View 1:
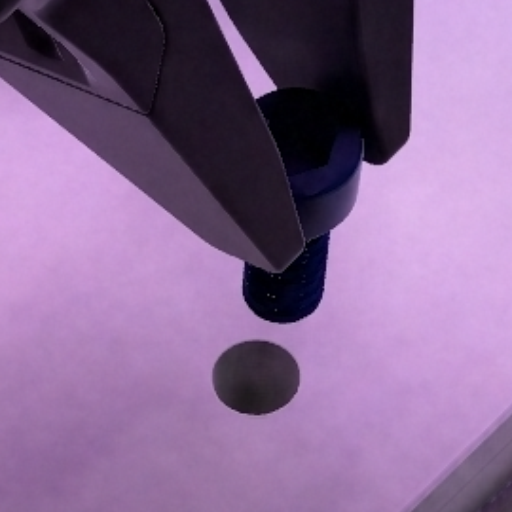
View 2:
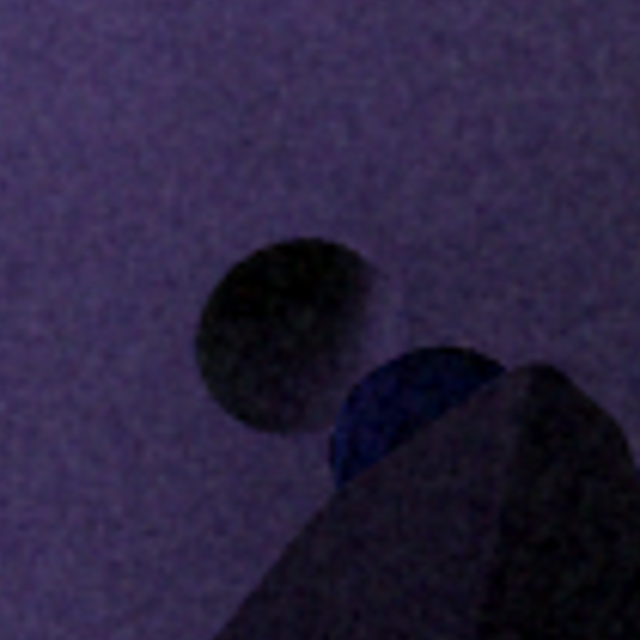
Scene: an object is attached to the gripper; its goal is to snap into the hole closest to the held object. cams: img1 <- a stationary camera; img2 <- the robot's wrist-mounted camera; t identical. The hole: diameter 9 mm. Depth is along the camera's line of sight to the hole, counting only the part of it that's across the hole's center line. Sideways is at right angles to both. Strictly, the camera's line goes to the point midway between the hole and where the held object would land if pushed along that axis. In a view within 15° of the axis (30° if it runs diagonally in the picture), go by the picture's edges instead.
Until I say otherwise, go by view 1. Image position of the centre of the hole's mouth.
(255, 377)

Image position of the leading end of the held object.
(282, 290)

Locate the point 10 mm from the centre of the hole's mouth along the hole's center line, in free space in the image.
(254, 324)

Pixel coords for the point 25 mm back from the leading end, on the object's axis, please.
(299, 160)

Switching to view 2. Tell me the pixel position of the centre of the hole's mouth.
(301, 339)

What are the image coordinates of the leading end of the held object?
(427, 439)

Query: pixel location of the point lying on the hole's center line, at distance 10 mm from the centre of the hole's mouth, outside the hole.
(345, 428)

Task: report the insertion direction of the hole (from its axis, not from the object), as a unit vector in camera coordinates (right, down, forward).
[-0.18, -0.30, 0.94]

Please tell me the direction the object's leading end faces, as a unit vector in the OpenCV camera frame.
[-0.24, -0.23, 0.94]

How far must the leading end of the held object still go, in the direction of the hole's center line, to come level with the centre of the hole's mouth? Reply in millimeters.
18 mm

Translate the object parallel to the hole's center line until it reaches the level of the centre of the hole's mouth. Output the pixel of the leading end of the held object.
(338, 276)

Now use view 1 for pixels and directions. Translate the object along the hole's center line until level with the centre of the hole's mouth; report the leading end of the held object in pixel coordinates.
(284, 388)

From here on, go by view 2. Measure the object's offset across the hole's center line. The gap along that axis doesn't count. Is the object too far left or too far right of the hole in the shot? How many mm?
Right, 3 mm

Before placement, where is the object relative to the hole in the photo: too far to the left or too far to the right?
It's too far to the right.

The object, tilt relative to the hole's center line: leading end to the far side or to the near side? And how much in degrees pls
far side, 2.0°

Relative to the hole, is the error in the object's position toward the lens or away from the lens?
Toward the lens

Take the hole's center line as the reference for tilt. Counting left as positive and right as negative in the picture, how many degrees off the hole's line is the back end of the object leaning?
-5.3°

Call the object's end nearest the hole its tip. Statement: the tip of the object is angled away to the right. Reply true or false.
false
